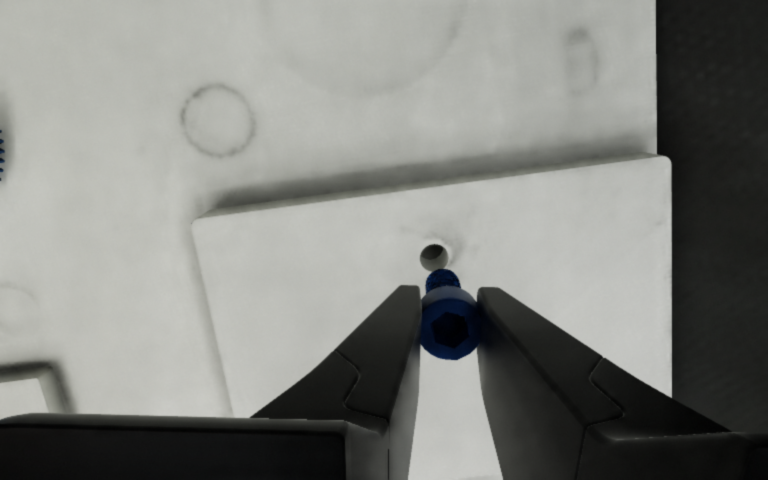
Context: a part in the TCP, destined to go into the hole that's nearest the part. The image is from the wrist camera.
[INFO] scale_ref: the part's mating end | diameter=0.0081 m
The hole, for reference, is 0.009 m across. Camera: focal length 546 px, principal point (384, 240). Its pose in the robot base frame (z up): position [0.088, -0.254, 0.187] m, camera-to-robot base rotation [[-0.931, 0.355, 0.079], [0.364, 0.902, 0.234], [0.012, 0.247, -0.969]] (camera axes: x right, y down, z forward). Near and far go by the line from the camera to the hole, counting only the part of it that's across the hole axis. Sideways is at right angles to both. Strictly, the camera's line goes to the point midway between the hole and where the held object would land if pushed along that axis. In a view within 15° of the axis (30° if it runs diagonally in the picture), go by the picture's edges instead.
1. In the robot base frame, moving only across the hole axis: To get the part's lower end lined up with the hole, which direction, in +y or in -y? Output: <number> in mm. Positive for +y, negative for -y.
6.5
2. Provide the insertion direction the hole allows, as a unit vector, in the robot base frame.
[0.00, 0.00, -1.00]
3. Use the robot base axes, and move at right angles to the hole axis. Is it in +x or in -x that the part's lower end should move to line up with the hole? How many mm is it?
-x, 0.2 mm
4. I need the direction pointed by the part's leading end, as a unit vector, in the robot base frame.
[-0.05, 0.04, -1.00]
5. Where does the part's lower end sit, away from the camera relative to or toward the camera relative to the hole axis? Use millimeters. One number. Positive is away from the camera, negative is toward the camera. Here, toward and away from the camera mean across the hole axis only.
-6.5
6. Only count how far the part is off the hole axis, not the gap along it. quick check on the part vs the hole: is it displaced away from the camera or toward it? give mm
toward the camera, 6.5 mm
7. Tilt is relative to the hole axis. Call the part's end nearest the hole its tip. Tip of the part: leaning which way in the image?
Right
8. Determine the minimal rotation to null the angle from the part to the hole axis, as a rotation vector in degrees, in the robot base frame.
[-2, -3, 0]
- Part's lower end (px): (442, 284)
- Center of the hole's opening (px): (434, 258)
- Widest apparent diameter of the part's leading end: 35 px
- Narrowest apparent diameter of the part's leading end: 32 px
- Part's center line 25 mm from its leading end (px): (449, 323)
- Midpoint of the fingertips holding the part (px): (441, 310)
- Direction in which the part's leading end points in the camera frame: [0.05, -0.23, 0.97]
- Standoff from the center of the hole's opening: 43.2 mm
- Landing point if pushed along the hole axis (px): (426, 239)
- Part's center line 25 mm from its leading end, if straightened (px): (457, 326)
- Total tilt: 4°
